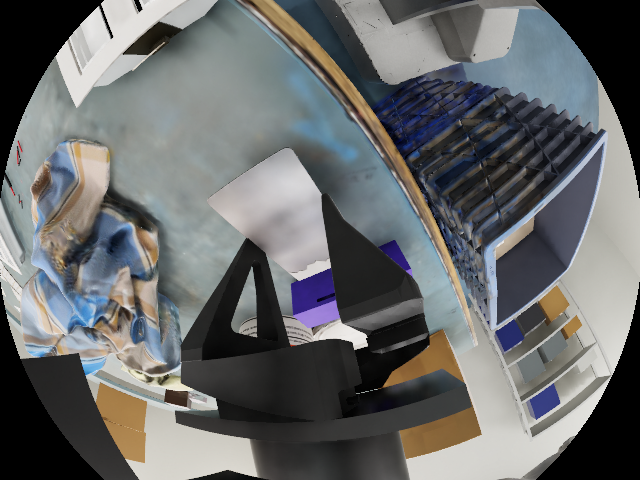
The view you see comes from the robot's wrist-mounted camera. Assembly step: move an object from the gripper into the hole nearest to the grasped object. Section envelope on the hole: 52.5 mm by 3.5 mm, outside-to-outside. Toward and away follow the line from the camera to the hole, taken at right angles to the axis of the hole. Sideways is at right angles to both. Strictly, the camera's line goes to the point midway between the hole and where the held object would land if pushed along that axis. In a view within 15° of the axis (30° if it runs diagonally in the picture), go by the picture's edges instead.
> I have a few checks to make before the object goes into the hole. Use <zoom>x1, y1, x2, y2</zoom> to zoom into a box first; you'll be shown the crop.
<zoom>230, 140, 440, 350</zoom>
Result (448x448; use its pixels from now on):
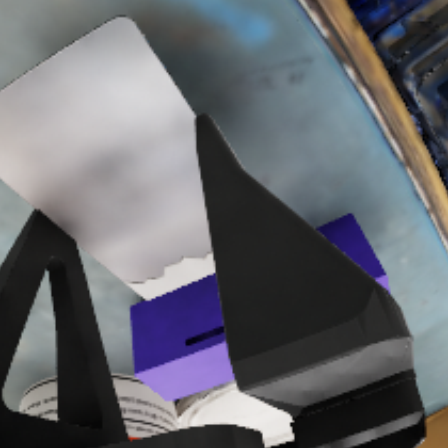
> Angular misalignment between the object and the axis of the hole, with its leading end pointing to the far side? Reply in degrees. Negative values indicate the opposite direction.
6
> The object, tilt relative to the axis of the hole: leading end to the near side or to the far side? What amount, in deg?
far side, 6°
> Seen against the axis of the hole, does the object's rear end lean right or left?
left
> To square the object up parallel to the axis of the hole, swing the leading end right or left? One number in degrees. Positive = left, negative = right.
5
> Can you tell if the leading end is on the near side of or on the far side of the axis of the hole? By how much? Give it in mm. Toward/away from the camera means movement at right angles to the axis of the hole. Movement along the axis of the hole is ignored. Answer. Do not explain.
near side, 0.2 mm
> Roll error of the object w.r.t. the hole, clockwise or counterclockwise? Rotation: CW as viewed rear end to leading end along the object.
clockwise
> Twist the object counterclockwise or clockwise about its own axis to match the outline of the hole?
counterclockwise
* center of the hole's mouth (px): x=244, y=320
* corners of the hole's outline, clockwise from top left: x=184, y=340, x=304, y=292, x=307, y=299, x=185, y=347
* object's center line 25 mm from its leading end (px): x=174, y=236
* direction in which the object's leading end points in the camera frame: [0.44, 0.54, 0.71]
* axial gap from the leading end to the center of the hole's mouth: 34.4 mm
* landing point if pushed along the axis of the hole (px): x=243, y=322
